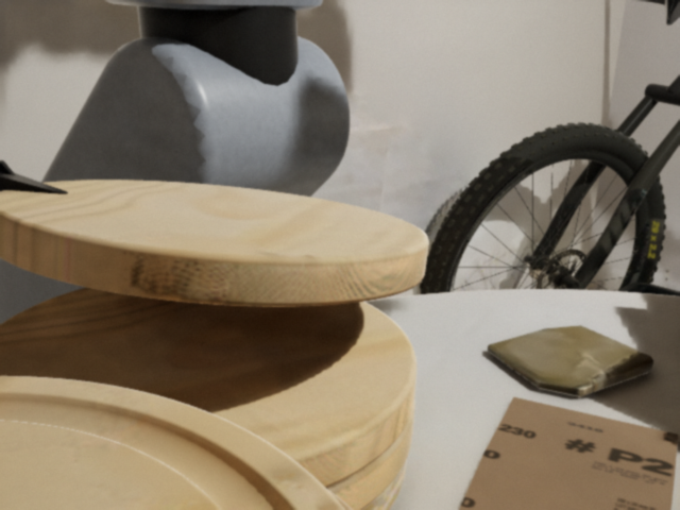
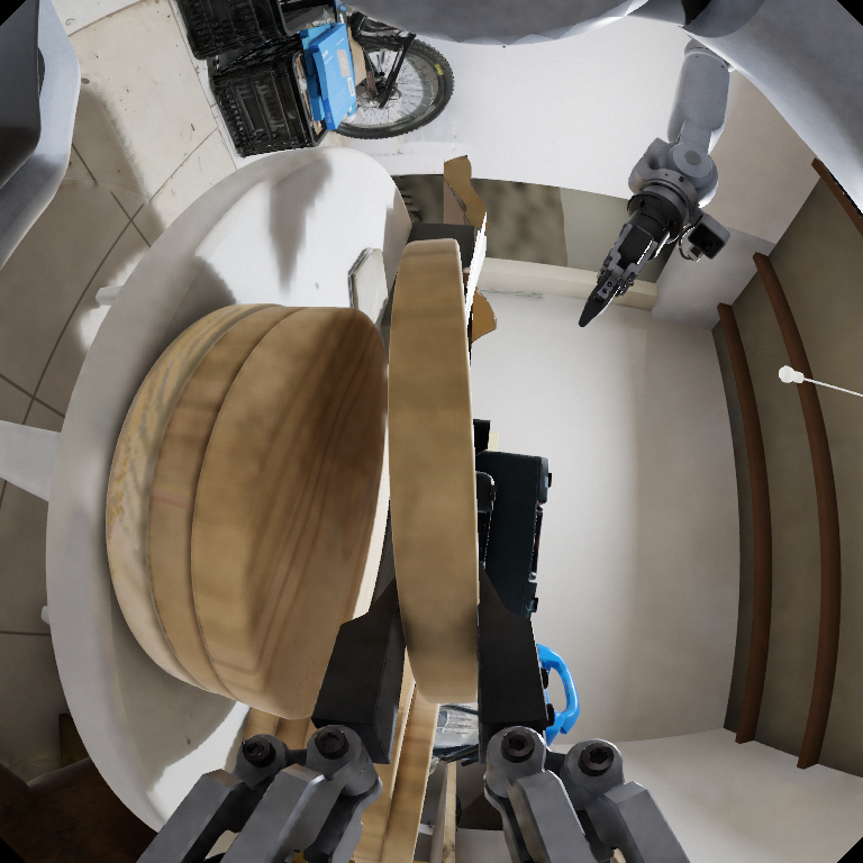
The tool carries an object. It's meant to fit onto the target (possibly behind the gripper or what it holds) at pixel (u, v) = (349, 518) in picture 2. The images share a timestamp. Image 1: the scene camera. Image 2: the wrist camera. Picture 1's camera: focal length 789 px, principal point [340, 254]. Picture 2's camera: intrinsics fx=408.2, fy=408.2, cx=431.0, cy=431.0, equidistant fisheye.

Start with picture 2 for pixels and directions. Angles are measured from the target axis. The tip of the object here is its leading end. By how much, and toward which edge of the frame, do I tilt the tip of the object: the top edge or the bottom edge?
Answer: 9° toward the top edge

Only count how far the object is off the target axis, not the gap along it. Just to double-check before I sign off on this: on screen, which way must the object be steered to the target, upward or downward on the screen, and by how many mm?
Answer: Downward, 27.5 mm

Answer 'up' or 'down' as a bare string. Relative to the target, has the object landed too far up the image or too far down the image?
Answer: up

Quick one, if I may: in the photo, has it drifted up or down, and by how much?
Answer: Up, 27.5 mm

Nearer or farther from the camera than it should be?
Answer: nearer

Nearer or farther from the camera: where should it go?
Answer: farther

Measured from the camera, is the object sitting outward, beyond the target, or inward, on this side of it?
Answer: Inward
